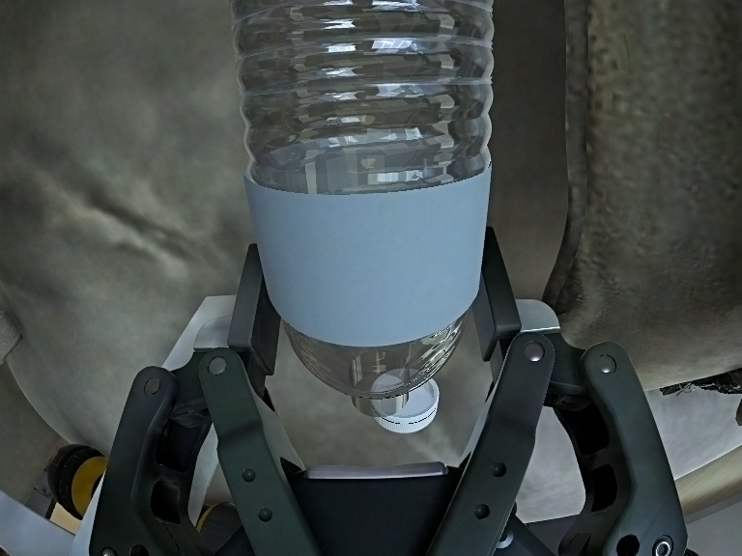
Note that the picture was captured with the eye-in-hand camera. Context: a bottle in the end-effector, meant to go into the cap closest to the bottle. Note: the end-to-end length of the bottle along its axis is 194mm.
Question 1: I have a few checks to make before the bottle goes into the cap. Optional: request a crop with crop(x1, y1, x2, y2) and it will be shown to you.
crop(260, 180, 520, 440)
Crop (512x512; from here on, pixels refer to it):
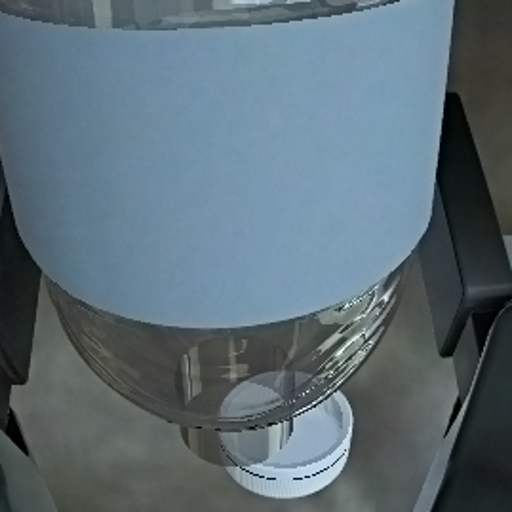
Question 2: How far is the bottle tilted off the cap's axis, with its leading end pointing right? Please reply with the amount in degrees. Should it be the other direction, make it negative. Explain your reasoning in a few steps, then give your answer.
Leading end at (236, 422)
50 mm back along its center line: (226, 219)
If it were straight, that would be at (225, 220)
The difference has a component of 0.9 px right
At about 6.21 px/mm, that's 0.9 / 6.21 = 0.1 mm
Its back end leans asin(0.1 / 50) = 0° that way
So: 0
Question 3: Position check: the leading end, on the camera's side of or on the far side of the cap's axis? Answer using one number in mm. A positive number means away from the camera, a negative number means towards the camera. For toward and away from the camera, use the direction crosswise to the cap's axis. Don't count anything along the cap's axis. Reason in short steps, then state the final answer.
Leading end at (236, 422), cap at (284, 417)
Gap along the axis ≈ 1.2 mm
Pushed straight in, it lands at (236, 426)
Its miss has a component of 8.4 px towards the camera
Scale that way ≈ 3.66 px/mm
Offset = 8.4 / 3.66 = 2.3 mm
So: -2.3
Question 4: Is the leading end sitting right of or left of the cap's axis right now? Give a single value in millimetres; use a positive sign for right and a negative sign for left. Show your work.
Leading end at (236, 422), cap at (284, 417)
Gap along the axis ≈ 1.2 mm
Pushed straight in, it lands at (236, 426)
Its miss has a component of 48.4 px left
Scale that way ≈ 4.88 px/mm
Offset = 48.4 / 4.88 = 9.9 mm
So: -9.9
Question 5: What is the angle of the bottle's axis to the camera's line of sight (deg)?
40
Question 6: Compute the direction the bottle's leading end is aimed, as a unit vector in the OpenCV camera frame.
[0.05, 0.85, 0.53]
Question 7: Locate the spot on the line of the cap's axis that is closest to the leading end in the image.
(284, 413)
